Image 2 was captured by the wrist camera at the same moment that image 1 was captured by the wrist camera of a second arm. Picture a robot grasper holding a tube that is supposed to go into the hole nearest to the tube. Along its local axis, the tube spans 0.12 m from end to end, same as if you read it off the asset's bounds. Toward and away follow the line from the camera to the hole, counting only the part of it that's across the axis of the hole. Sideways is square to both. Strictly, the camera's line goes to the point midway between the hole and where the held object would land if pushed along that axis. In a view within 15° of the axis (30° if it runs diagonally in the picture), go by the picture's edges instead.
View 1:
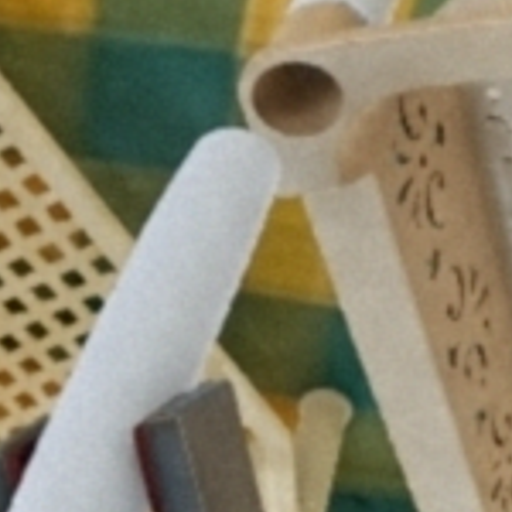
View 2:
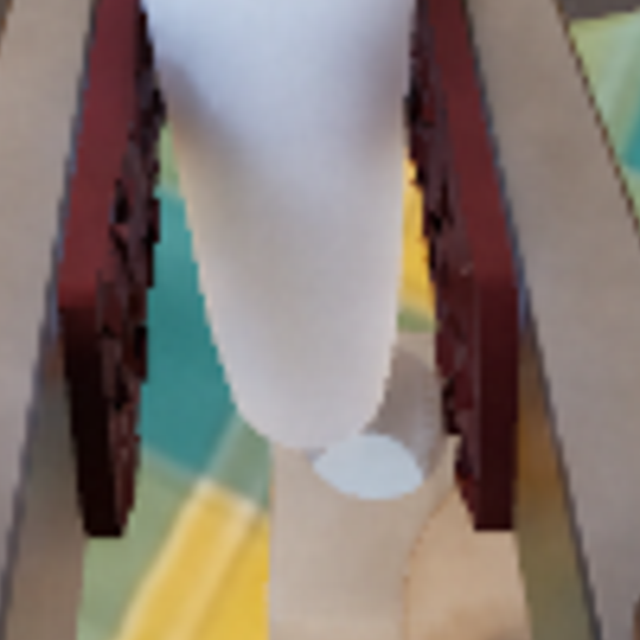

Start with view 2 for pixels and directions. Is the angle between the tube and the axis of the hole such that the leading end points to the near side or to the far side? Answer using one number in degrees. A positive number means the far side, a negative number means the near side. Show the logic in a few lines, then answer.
If it were straight, the tube would be seen about 17° from end-on
It's seen about 20° from end-on
Its rear end leans 20 - 17 = 3° to the far side, so its leading end points to the near side
=> -3

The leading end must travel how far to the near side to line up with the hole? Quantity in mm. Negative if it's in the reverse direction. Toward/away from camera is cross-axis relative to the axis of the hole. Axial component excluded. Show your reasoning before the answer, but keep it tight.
View 2: leading end at (307, 373), hole at (372, 418)
View 1: leading end at (236, 165), hole at (297, 99)
Let g be the gap along the axis, d the offset away from view 2's camera, and s the offset to the right in view 2
s ≈ -6.7 mm
In view 2 it looks 3.3 mm out along the axis: 0.27 g + 0.96 d + 0.06 s = 3.3
In view 1 it looks 13.2 mm out along the axis: 0.61 g - 0.67 d - 0.42 s = 13.2
Solving: g = 16.2 mm, d = -0.7 mm
=> -0.7

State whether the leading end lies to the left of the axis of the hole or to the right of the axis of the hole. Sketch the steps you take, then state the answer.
Leading end at (307, 373), hole at (372, 418)
Gap along the axis ≈ 16.2 mm
Pushed straight in, it lands at (308, 420)
Its miss has a component of 64.5 px left
Scale that way ≈ 9.66 px/mm
Offset = 64.5 / 9.66 = 6.7 mm
=> left
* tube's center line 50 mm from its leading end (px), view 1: (138, 370)
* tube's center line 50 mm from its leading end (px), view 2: (290, 139)
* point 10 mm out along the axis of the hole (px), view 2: (375, 390)
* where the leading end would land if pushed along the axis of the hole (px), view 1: (261, 108)
